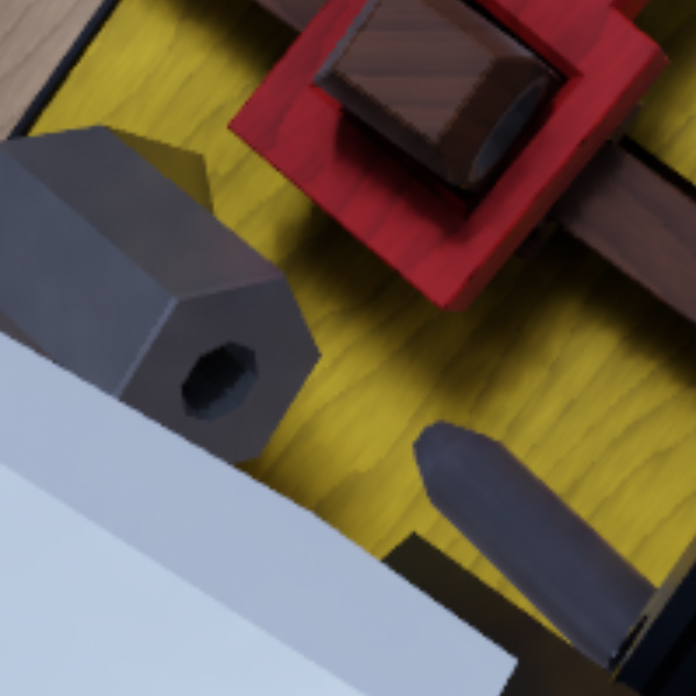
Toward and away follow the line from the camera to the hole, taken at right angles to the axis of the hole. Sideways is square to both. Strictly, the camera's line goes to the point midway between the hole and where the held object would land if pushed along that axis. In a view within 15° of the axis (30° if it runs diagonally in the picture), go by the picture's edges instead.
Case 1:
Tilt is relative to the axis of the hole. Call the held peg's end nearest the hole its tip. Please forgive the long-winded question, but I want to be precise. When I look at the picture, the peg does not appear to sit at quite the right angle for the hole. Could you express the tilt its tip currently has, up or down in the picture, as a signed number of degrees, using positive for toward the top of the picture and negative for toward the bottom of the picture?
+3°
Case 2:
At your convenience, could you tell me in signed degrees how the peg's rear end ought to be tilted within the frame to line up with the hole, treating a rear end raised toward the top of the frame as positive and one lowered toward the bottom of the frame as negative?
+3°
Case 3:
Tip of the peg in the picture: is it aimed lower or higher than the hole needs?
higher
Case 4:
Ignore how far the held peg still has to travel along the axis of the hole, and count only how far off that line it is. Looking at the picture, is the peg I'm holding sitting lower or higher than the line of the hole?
higher
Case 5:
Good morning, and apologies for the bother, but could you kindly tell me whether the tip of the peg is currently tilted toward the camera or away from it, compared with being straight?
Away
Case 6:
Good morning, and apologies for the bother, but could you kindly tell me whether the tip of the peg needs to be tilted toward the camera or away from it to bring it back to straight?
Toward
